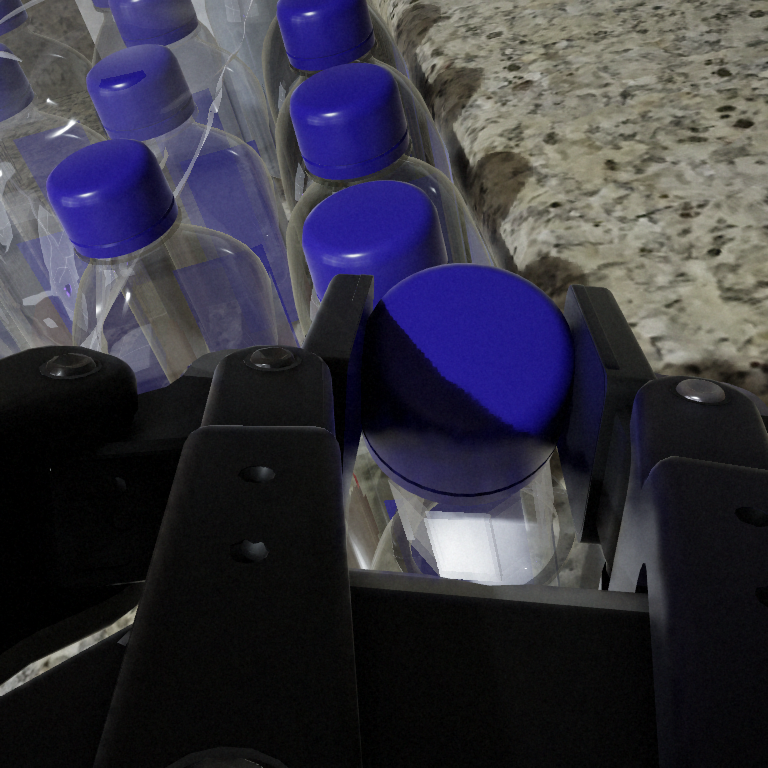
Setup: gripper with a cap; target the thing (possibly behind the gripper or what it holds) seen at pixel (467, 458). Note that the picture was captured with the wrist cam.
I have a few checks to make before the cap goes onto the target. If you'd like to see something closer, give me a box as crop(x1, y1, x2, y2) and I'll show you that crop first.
crop(260, 200, 670, 610)
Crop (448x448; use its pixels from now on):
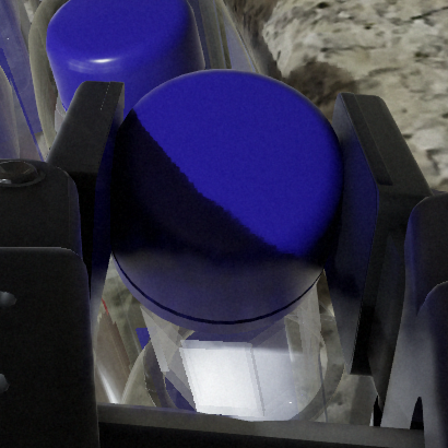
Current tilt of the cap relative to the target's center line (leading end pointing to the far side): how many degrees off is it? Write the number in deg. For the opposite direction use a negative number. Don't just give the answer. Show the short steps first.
Leading end at [217, 233]
20 mm back along its center line: [228, 152]
If it were straight, that would be at [194, 125]
The difference has a component of 27.7 px to the near side
At about 5.24 px/mm, that's 27.7 / 5.24 = 5.3 mm
Its rear end leans asin(5.3 / 20) = 15° that way, so its leading end points to the far side
Answer: +15
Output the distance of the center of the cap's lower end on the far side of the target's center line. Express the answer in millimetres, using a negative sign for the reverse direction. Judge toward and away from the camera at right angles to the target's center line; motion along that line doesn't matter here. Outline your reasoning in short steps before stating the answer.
Leading end at [217, 233], target at [226, 282]
Gap along the axis ≈ 7.3 mm
Pushed straight on, it lands at [225, 267]
Its miss has a component of 14.6 px to the far side
Scale that way ≈ 5.22 px/mm
Offset = 14.6 / 5.22 = 2.8 mm
Answer: +2.8
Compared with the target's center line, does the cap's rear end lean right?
yes
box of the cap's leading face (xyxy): [108, 143, 327, 334]
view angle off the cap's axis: 30 deg
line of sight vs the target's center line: 41 deg
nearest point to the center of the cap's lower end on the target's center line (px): [219, 247]
